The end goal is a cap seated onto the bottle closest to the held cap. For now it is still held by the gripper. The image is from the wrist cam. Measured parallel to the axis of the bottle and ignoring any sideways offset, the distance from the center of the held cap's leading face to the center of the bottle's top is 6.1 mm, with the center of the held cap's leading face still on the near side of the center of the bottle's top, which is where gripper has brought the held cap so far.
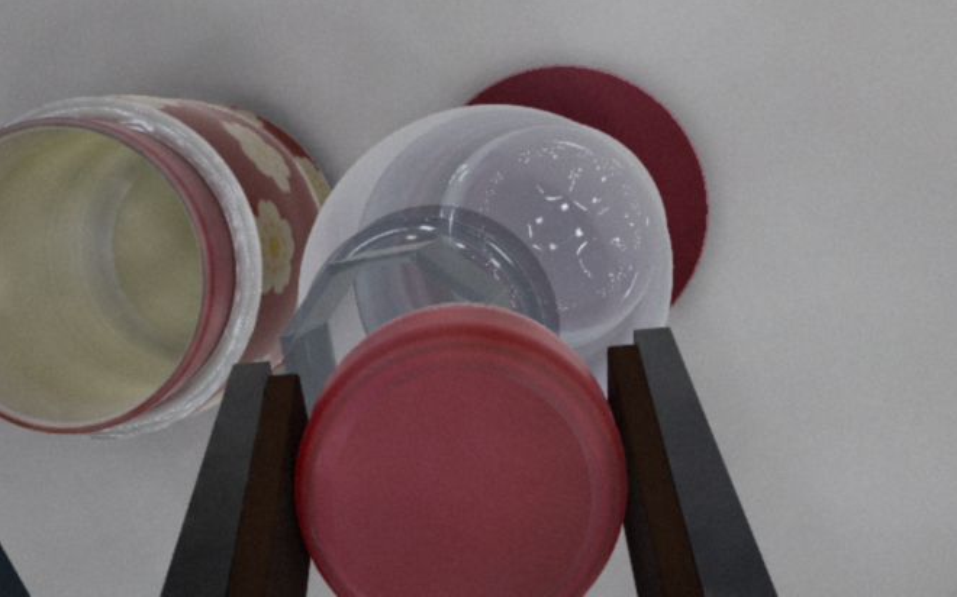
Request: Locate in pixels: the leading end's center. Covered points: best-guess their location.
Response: (462, 446)
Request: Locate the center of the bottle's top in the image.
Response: (391, 365)
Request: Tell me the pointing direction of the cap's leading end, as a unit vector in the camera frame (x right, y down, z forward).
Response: [-0.04, -0.09, 1.00]
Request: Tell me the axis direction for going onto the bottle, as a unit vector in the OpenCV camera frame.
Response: [0.14, -0.09, 0.99]
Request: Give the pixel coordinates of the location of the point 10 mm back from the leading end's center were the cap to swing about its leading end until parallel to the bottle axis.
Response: (444, 473)
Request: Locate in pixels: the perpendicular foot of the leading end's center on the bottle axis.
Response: (378, 376)
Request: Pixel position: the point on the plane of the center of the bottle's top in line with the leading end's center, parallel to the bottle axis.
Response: (471, 432)
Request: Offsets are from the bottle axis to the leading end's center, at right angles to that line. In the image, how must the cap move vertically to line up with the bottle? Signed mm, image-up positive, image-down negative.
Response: +7.5 mm
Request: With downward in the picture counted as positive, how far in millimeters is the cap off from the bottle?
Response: +7.5 mm
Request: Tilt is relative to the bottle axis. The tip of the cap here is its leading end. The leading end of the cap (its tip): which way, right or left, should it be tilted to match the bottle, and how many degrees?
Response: Right, 9.9°
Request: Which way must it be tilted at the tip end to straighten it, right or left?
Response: right
